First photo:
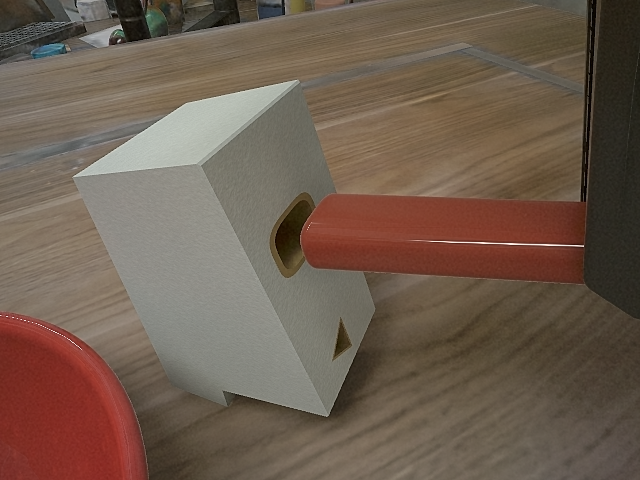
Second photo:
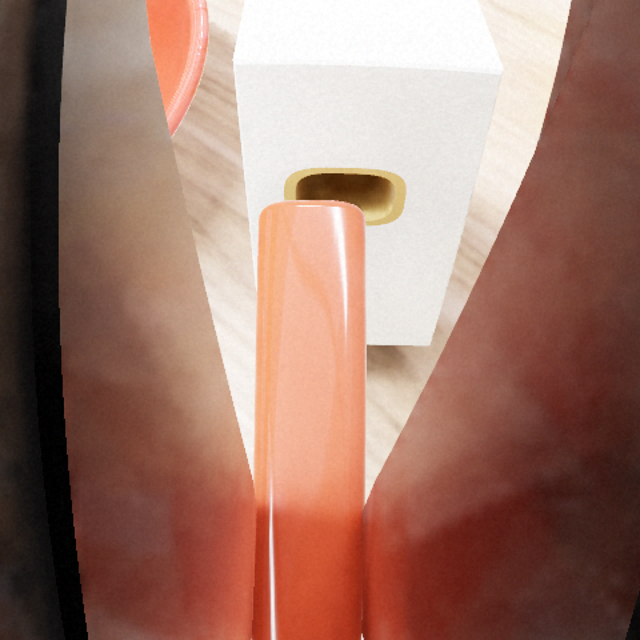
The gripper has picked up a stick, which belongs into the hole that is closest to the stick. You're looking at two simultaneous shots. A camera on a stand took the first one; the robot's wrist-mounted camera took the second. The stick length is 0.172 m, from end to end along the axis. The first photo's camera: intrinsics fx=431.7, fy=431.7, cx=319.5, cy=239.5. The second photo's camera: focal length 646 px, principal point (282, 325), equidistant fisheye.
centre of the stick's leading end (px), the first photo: (312, 229)
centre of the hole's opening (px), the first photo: (297, 233)
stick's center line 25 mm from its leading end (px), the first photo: (410, 235)
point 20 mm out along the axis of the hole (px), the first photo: (361, 234)
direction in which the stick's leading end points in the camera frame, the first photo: [-0.89, -0.06, 0.45]
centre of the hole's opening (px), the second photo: (344, 198)
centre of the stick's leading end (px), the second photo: (311, 212)
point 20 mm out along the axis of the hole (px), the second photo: (346, 271)
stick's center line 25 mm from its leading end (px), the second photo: (311, 325)
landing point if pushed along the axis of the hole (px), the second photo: (312, 174)
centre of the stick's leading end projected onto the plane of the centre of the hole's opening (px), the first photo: (277, 229)

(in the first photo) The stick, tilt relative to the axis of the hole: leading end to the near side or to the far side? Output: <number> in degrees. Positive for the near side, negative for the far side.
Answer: 3

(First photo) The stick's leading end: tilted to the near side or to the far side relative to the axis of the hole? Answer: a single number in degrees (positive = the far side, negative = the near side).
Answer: -3

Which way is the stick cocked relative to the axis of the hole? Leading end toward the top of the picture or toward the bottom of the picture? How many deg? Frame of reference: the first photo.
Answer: 3° up

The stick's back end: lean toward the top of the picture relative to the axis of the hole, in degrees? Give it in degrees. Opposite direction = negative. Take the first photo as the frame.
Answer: -3

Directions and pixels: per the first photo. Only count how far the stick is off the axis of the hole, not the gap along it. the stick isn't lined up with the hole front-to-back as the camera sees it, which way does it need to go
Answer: back, away from the camera

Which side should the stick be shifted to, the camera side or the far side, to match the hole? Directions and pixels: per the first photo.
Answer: The far side, 9.4 mm.

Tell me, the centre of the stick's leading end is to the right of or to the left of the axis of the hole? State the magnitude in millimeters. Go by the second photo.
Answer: 6.7 mm left
